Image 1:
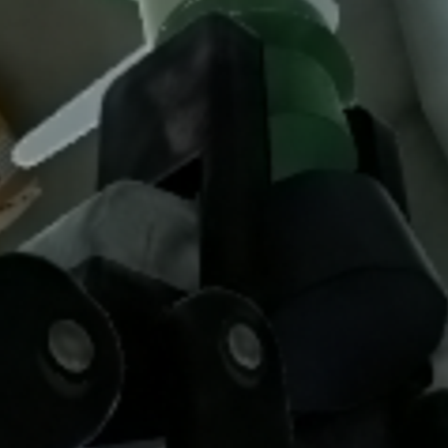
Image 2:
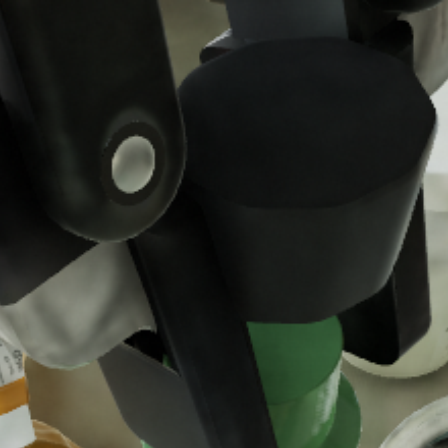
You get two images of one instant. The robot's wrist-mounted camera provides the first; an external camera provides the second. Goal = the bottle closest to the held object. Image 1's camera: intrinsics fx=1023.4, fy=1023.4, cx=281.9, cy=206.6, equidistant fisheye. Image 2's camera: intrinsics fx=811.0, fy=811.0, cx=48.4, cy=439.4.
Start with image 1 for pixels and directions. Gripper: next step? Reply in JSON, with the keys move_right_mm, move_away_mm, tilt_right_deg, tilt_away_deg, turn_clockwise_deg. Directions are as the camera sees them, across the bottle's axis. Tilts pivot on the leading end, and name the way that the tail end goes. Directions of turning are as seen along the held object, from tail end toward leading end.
{"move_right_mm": -0.1, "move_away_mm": 2.3, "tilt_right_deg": -4, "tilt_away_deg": 0, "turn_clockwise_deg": 0}
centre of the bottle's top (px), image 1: (279, 177)
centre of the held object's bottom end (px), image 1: (303, 246)
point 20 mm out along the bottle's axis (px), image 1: (319, 298)
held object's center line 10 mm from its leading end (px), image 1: (332, 311)
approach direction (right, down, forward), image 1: [-0.22, -0.67, 0.71]
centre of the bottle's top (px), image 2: (250, 336)
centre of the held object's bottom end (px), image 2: (279, 238)
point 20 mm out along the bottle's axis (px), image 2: (258, 194)
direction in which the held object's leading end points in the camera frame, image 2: [0.16, 0.50, 0.85]
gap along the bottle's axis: 14.1 mm
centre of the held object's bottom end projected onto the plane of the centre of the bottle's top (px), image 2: (271, 333)
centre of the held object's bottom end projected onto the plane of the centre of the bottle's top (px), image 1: (276, 164)
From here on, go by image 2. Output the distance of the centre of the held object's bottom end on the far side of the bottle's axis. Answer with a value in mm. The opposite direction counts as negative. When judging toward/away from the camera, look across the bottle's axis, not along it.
0.6
